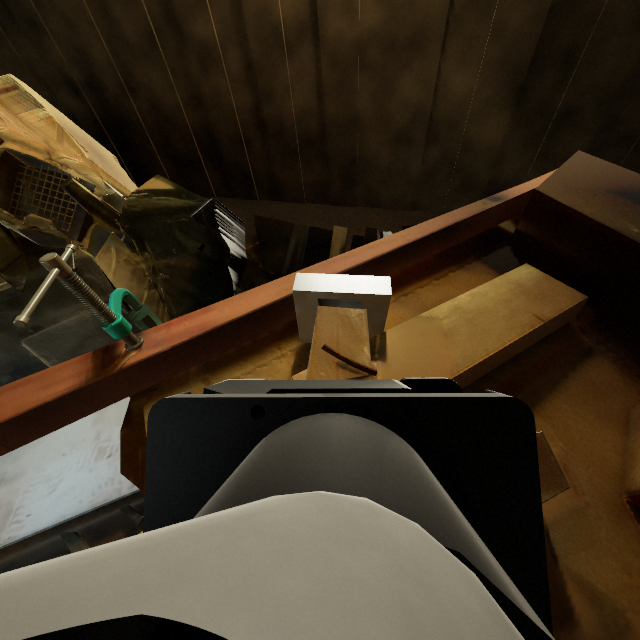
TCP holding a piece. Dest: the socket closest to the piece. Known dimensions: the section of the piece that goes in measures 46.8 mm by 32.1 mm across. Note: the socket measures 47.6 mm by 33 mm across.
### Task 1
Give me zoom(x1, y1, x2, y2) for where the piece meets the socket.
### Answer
zoom(230, 220, 470, 460)
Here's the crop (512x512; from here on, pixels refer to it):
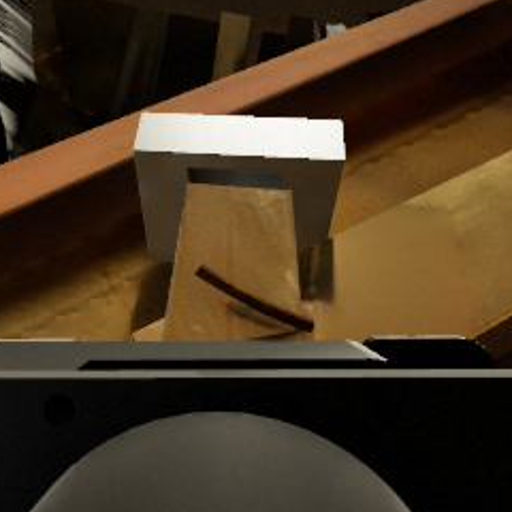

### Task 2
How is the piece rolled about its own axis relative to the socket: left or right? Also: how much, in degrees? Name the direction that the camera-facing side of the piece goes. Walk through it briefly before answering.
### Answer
Across its leading end, its midline runs from [188, 211] to [294, 220]
Matched to the socket, that would run from [188, 212] to [294, 218]
So it's rolled about 2° right
=> right, 2°

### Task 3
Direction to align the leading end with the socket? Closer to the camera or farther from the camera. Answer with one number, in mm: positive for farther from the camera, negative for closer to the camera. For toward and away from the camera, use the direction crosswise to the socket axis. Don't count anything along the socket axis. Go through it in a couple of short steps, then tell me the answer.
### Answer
Leading end at [240, 215], socket at [235, 192]
Gap along the axis ≈ 36.8 mm
Pushed straight in, it lands at [244, 155]
Its miss has a component of 37.5 px closer to the camera
Scale that way ≈ 1.43 px/mm
Offset = 37.5 / 1.43 = 26.2 mm
=> 26.2

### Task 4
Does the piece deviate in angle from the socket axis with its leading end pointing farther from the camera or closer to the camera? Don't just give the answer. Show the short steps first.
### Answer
If it were straight, the piece would be seen about 50° from end-on
It's seen about 37° from end-on
Its tail end leans 50 - 37 = 13° closer to the camera, so its leading end points farther from the camera
=> farther

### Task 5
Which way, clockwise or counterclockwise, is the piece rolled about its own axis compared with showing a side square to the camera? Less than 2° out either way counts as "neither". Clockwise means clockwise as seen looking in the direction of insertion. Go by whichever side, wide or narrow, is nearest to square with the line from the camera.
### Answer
neither
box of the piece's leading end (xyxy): [188, 180, 291, 248]
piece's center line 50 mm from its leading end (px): [234, 297]
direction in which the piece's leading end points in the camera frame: [0.11, -0.59, 0.80]
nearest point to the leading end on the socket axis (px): [230, 251]
